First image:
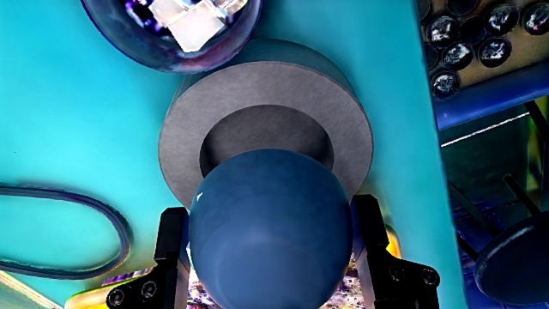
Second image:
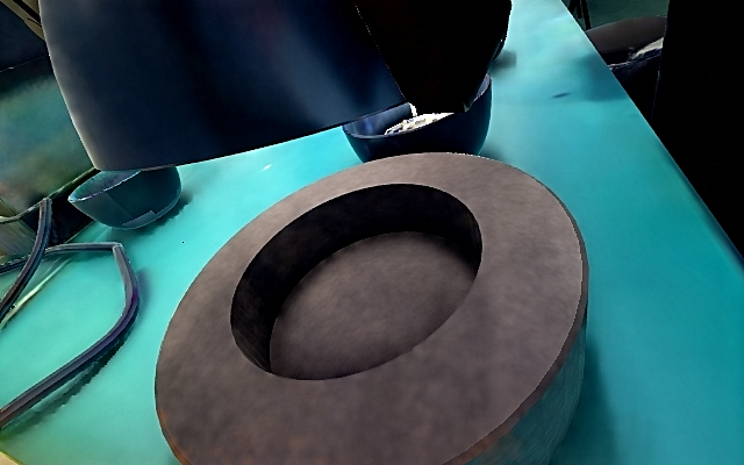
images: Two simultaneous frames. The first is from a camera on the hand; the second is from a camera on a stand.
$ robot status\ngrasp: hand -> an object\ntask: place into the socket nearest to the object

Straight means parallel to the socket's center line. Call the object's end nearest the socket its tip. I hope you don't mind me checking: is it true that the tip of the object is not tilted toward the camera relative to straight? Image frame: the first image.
Yes

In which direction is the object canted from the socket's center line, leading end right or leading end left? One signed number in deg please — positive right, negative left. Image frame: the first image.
0

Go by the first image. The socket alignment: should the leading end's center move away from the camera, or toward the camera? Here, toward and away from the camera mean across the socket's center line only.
Away

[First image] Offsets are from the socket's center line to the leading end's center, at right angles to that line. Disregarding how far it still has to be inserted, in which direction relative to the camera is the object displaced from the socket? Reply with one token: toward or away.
toward
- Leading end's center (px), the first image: [270, 220]
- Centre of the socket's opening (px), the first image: [267, 164]
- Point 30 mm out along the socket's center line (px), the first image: [269, 209]
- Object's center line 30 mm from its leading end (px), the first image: [272, 276]
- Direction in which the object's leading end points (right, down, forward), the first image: [-0.03, -0.42, 0.91]
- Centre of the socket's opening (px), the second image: [349, 257]
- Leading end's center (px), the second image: [282, 112]
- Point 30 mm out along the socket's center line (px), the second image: [295, 150]
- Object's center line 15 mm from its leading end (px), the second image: [253, 21]
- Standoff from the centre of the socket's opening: 37.5 mm
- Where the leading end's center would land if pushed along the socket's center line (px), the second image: [352, 254]
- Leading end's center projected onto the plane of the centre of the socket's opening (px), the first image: [267, 161]

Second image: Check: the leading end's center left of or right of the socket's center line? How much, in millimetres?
Right, 1.1 mm

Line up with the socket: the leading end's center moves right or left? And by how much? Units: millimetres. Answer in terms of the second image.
Left, 1.1 mm

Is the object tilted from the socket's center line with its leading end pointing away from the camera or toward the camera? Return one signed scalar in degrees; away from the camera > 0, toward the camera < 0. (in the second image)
-7
